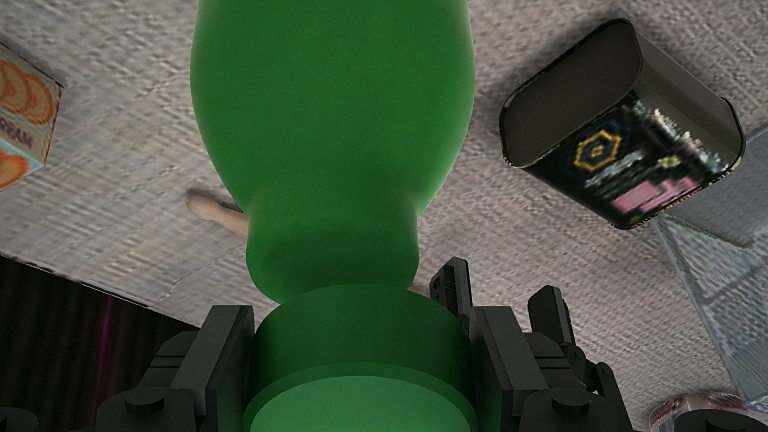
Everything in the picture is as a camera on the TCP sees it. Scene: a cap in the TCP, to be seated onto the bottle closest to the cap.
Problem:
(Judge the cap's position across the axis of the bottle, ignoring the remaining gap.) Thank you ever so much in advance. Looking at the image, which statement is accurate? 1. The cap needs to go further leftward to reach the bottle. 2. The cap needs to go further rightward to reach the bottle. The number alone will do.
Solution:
1

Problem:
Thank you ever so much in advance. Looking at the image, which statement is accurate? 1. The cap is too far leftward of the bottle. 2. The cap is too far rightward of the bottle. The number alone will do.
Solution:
2

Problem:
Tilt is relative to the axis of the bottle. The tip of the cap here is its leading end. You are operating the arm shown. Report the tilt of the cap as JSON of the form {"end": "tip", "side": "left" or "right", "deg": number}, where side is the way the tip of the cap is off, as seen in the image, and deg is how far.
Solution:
{"end": "tip", "side": "right", "deg": 2}

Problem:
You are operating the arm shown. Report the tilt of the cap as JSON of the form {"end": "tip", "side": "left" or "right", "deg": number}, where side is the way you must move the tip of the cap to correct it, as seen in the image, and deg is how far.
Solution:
{"end": "tip", "side": "left", "deg": 2}

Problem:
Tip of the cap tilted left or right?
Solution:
Right

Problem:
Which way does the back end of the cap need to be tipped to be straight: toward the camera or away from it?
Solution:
The back end needs to be tipped away from the camera.
